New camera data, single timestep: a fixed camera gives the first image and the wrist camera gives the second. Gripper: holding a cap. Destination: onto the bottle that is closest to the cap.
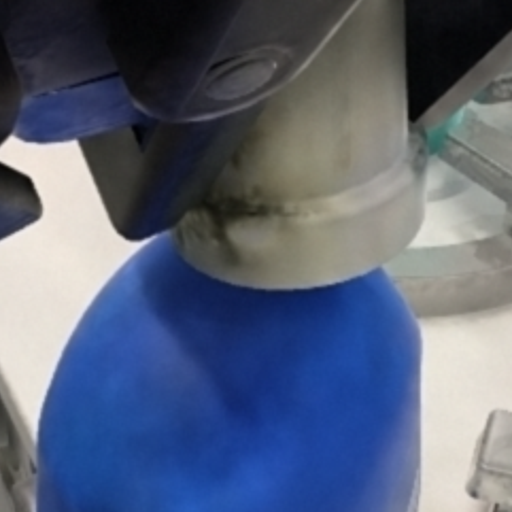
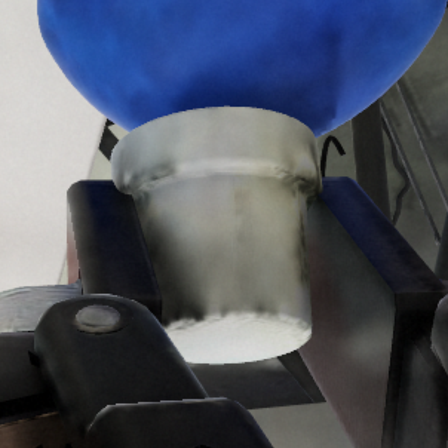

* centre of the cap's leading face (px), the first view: [294, 215]
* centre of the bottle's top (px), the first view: [229, 261]
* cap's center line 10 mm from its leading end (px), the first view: [290, 119]
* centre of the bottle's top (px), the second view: [256, 131]
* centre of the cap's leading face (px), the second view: [212, 152]
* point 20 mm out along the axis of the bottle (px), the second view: [263, 272]
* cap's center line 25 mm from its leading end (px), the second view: [228, 343]
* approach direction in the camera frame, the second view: [0.07, -0.88, 0.47]
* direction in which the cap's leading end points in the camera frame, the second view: [0.01, -0.91, 0.40]
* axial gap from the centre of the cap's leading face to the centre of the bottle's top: 4.7 mm
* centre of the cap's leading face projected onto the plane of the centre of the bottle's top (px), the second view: [211, 119]
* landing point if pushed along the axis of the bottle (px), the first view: [292, 256]
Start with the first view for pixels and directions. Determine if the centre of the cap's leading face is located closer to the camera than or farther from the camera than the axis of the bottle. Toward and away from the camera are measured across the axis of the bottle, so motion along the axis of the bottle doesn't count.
farther
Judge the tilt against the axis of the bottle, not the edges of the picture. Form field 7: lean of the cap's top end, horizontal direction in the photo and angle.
Left, 5°
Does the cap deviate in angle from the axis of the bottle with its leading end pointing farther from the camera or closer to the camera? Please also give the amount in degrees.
closer, 2°
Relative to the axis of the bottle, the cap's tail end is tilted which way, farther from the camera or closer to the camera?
farther
